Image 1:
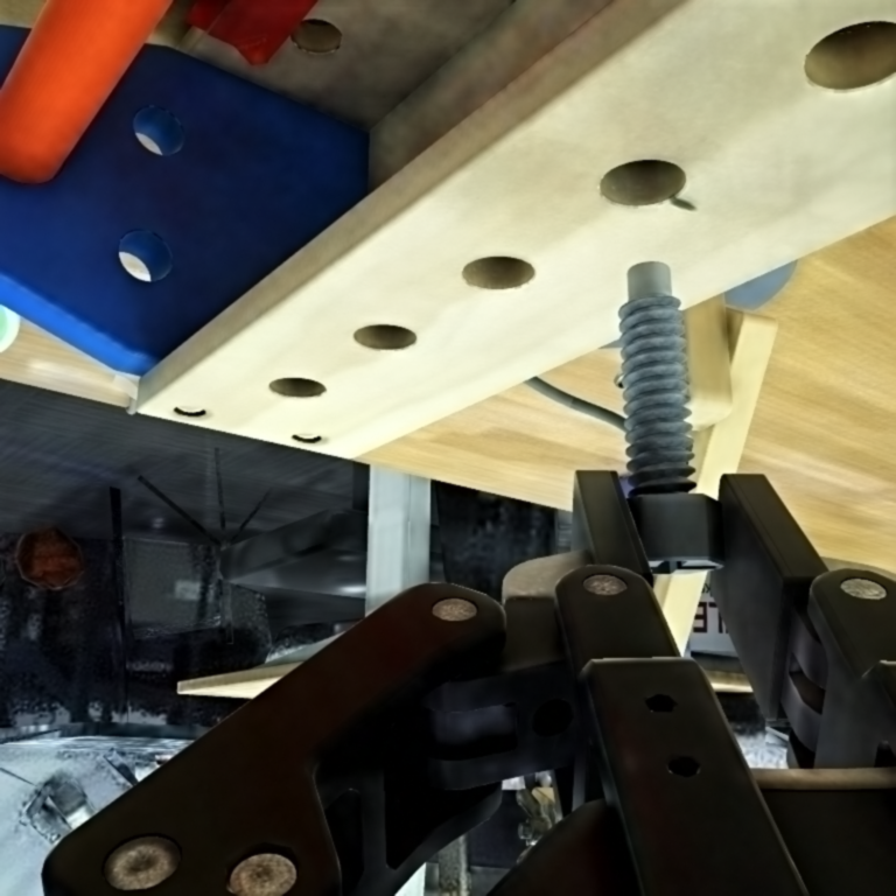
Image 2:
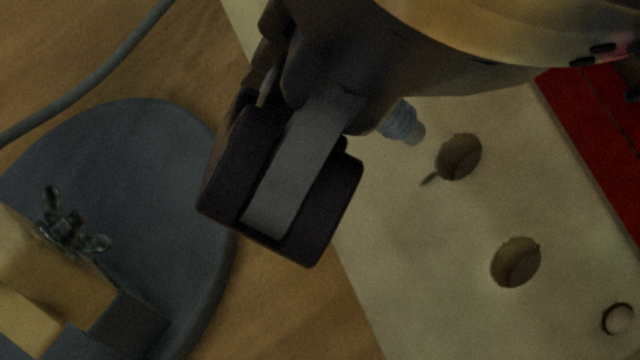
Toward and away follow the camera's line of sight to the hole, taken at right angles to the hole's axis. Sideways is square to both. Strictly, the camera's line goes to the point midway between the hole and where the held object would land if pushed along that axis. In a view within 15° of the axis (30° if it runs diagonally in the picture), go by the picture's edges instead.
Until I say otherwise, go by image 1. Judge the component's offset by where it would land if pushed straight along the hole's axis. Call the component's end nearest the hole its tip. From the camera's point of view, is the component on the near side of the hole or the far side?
The far side.

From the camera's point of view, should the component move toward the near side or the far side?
Toward the near side.

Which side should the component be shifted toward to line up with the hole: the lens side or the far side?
the lens side

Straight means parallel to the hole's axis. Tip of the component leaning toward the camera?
Yes
